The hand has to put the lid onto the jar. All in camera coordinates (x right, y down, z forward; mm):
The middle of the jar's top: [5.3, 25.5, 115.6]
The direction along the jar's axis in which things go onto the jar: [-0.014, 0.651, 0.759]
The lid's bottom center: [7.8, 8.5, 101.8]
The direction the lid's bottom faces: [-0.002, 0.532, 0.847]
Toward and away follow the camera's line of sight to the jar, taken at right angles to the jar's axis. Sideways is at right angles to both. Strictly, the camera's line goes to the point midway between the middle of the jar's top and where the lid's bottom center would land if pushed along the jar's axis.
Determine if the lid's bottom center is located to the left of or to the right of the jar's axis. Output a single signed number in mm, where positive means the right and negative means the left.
1.6
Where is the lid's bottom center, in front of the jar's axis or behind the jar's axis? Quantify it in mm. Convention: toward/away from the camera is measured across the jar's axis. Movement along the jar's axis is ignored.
Behind, 4.2 mm
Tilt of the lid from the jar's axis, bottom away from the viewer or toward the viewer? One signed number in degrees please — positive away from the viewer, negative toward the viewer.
9
